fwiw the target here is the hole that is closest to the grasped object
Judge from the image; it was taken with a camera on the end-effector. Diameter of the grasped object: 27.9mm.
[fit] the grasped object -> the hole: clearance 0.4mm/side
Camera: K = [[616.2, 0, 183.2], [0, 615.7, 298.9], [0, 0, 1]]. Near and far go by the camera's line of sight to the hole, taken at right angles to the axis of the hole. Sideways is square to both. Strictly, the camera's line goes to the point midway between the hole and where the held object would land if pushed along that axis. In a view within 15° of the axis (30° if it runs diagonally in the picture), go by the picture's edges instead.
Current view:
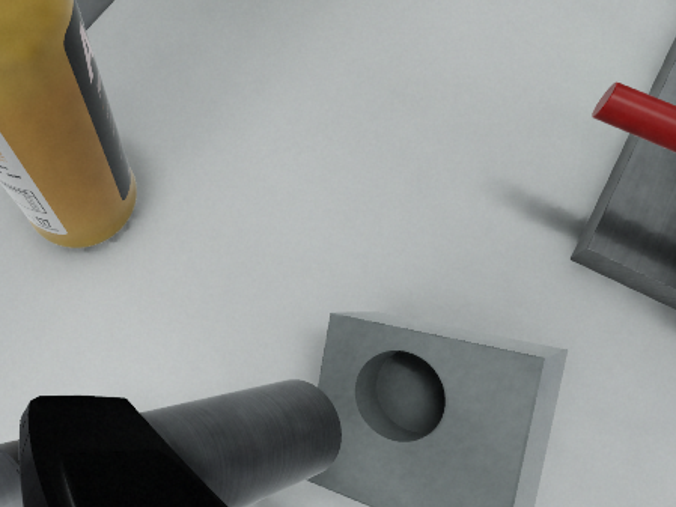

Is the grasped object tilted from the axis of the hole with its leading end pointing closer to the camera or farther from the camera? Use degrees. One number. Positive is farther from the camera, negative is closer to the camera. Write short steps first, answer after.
If it were straight, the grasped object would be seen about 31° from end-on
It's seen about 34° from end-on
Its back end leans 34 - 31 = 3° farther from the camera, so its leading end points closer to the camera
=> -3
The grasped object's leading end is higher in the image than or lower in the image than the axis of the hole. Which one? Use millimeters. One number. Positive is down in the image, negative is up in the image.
+0.3
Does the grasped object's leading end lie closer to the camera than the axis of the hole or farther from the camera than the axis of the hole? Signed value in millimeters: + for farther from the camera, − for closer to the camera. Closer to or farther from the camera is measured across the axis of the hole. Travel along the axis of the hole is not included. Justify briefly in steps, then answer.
Leading end at [300, 426], hole at [398, 396]
Gap along the axis ≈ 33.1 mm
Pushed straight in, it lands at [349, 411]
Its miss has a component of 50.7 px farther from the camera
Scale that way ≈ 2.88 px/mm
Offset = 50.7 / 2.88 = 17.6 mm
=> +17.6
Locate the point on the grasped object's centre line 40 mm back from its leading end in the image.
[212, 455]
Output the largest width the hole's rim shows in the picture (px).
95 px
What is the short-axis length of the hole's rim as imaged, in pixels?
86 px
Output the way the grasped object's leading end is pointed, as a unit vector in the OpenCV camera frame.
[0.68, -0.03, 0.74]
